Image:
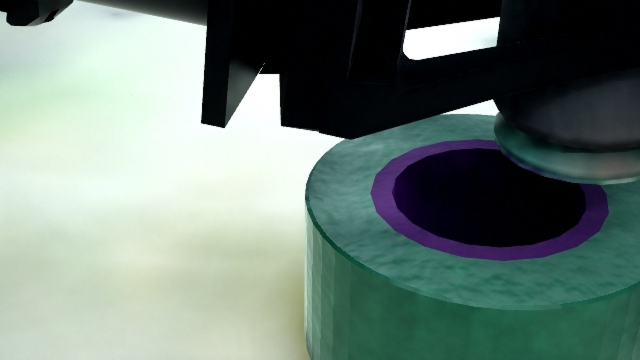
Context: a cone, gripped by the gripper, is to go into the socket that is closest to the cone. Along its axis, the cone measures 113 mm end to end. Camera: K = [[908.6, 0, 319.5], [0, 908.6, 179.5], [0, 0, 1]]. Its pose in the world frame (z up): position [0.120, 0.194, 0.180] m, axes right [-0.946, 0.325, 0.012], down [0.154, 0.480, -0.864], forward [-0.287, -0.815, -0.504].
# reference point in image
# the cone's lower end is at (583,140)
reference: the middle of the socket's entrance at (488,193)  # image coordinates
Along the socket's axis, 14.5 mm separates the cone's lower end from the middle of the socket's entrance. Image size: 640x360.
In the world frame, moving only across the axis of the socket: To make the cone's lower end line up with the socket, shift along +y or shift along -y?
-y
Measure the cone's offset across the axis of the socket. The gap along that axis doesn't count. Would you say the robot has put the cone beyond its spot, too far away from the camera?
Yes
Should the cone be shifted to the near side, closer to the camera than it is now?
Yes
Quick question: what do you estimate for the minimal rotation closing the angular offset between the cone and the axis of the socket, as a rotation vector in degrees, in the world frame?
[0, -1, 0]
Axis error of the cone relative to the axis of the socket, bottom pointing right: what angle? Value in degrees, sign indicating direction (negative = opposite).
1
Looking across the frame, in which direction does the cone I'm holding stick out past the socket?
To the right.
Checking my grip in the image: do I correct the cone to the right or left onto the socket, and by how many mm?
Left, 23.1 mm
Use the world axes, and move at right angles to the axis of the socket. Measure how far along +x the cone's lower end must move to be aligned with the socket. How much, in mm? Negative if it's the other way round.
25.5
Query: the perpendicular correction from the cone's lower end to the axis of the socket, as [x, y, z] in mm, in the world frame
[25.5, -3.7, 0.0]
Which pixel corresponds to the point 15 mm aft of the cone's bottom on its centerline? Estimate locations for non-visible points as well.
(590,90)
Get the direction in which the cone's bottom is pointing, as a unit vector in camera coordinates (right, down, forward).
[0.01, 0.86, 0.51]
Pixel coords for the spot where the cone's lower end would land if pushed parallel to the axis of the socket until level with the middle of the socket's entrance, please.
(575,185)
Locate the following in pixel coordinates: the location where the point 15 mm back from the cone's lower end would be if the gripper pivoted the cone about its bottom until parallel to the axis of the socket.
(592,90)
